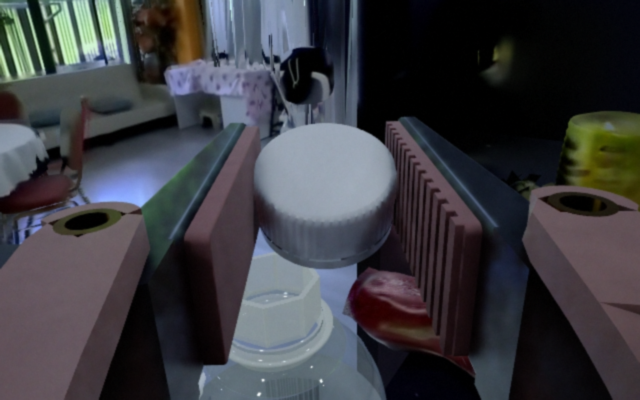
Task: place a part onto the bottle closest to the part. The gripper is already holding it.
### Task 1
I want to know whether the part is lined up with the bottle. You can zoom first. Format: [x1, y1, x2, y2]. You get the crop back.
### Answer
[110, 20, 460, 370]
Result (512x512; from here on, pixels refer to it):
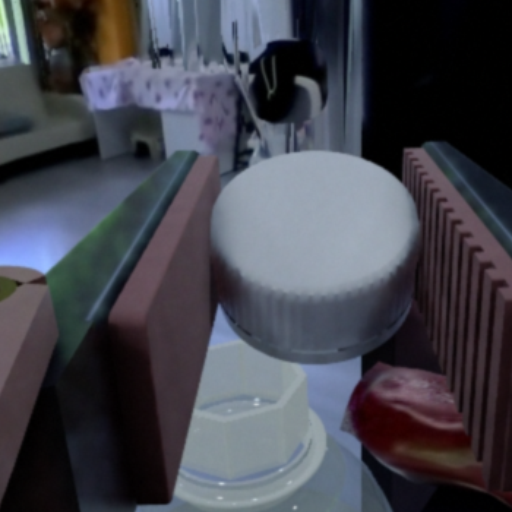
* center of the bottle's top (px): (233, 376)
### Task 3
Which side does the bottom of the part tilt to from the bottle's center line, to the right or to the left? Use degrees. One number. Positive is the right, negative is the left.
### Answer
1
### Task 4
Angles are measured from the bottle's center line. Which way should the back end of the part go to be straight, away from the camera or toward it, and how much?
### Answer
Away from the camera, 23 degrees.
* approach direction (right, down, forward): [0.03, 0.91, 0.41]
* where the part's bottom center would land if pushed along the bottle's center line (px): (318, 384)
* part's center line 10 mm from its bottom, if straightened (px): (313, 223)
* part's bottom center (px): (315, 283)
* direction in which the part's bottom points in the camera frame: [0.02, 0.67, 0.74]
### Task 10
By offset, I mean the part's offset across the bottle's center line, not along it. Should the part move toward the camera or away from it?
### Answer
away
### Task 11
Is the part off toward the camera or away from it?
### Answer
toward
